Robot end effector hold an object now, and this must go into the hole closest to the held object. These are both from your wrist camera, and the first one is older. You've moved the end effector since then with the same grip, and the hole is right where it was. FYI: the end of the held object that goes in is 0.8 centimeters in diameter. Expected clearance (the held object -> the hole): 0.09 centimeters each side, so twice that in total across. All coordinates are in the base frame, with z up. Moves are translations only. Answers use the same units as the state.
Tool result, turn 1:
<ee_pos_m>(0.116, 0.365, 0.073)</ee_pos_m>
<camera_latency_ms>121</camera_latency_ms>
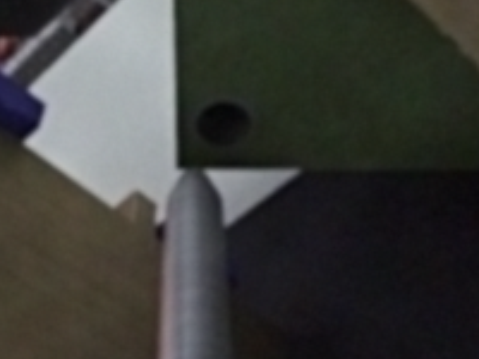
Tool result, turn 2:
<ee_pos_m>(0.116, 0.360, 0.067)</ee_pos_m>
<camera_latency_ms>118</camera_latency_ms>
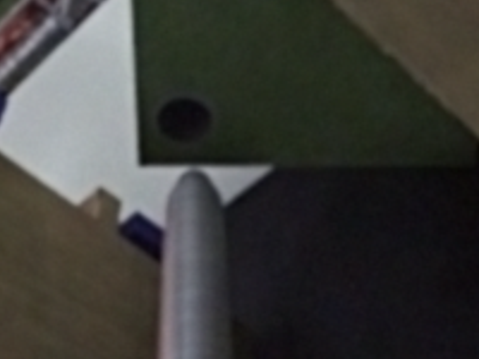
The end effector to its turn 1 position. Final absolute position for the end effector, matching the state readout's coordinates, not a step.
(0.116, 0.365, 0.073)
